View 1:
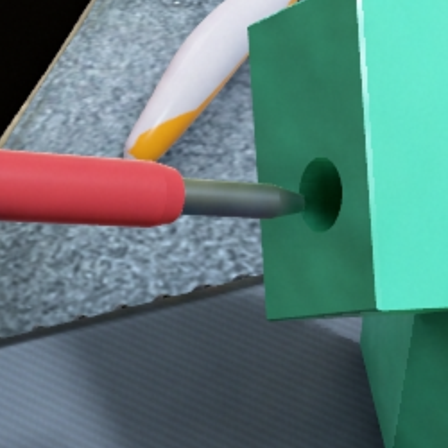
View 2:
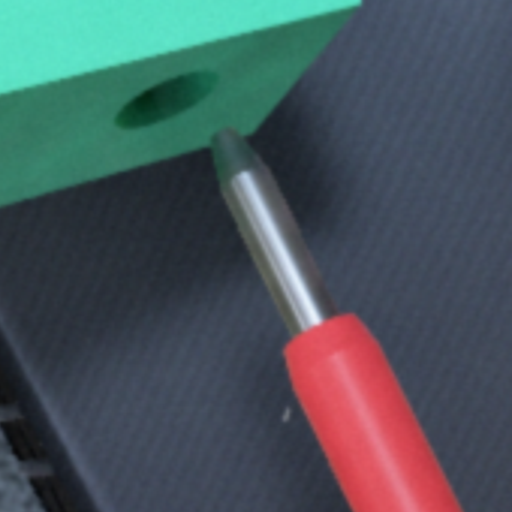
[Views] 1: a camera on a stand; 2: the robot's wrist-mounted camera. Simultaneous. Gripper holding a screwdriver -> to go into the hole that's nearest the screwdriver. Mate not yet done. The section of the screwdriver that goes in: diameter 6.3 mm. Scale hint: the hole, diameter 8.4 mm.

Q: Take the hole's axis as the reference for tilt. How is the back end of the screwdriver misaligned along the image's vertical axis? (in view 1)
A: Tilted up
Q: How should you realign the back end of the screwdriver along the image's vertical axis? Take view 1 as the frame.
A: Tilt it down
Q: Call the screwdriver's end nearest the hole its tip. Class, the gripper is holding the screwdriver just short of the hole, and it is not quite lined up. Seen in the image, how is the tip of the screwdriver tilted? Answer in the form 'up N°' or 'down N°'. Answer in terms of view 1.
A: down 3°
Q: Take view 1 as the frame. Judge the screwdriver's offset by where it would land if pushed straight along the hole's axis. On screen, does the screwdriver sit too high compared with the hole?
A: No
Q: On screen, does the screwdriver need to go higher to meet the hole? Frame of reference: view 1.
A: Yes
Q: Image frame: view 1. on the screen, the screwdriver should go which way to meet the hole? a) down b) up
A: b
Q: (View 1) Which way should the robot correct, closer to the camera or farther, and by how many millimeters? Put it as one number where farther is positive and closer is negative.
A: +2.8 mm
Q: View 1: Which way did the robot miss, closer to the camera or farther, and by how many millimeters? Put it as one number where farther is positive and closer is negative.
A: -2.8 mm
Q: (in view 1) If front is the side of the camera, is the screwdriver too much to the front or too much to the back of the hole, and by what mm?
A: Too much to the front, 2.8 mm.
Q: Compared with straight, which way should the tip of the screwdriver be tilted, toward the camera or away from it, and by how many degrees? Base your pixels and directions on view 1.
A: Toward the camera, 4°
